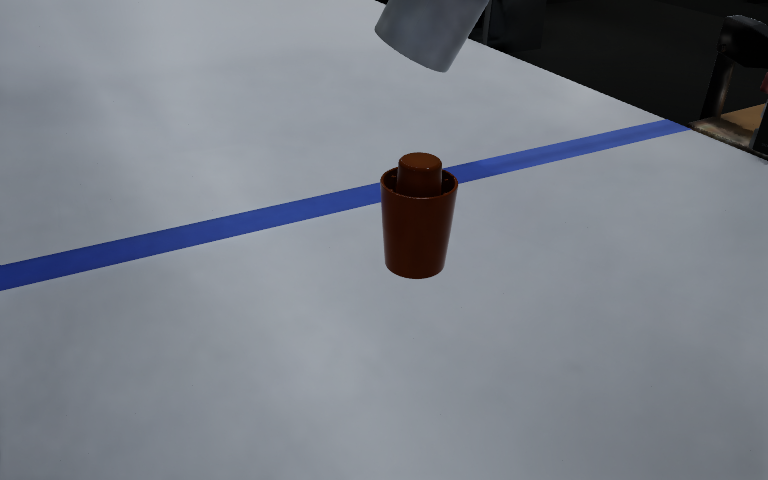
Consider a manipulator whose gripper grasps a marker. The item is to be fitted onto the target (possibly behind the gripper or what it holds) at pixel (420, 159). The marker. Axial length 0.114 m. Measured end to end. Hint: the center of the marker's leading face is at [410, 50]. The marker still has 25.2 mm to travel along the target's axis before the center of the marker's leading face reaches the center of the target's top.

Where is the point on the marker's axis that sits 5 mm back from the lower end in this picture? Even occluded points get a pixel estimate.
[422, 28]

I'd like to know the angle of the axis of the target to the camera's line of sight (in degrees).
66 deg

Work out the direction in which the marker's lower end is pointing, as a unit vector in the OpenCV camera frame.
[-0.48, 0.77, 0.43]

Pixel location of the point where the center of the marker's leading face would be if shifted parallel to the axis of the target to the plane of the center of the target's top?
[406, 161]

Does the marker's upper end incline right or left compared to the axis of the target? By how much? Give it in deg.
right, 27 deg

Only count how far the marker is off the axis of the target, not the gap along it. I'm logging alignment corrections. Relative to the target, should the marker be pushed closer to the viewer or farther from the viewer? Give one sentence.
It should be pushed farther from the viewer.

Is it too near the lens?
Yes

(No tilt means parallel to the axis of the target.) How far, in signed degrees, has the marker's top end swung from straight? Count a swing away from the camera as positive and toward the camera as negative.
+3°

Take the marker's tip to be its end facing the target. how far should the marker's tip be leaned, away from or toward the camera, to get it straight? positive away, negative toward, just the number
+3°
